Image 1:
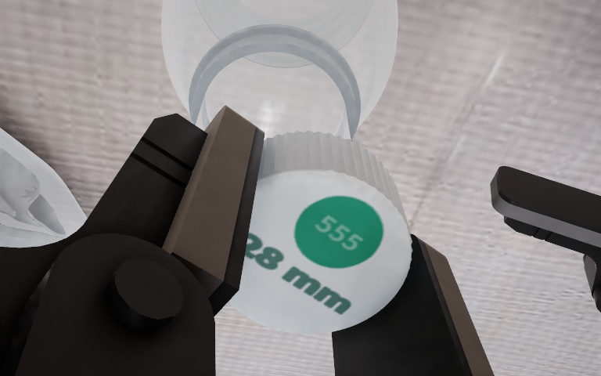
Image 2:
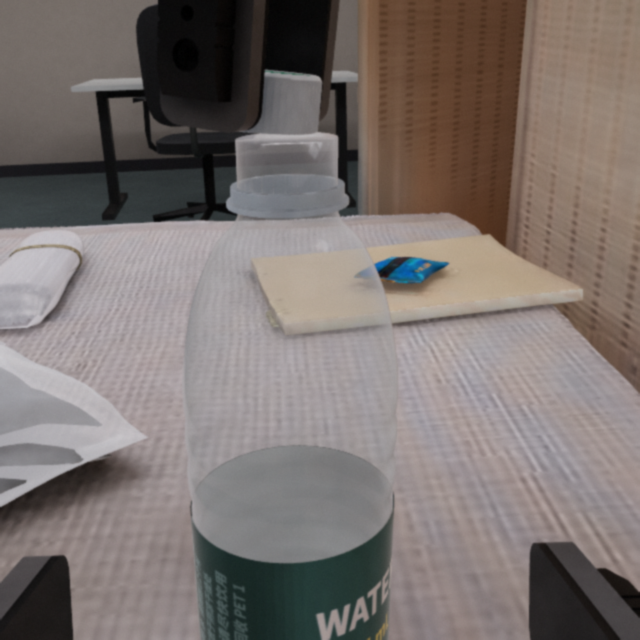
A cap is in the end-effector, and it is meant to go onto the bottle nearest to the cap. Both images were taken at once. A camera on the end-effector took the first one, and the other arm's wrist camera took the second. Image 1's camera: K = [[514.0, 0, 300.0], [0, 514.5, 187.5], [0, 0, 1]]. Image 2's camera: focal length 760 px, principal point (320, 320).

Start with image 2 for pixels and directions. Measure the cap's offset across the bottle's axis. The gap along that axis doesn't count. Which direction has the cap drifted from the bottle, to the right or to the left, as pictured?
It has drifted to the left.
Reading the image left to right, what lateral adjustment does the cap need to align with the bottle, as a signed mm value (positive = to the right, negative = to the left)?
+7.9 mm
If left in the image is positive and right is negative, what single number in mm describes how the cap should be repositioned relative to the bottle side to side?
-7.9 mm
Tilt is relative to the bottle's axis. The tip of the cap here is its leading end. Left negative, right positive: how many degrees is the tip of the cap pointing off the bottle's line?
-7°
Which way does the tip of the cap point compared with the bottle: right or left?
Left
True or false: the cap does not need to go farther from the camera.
False
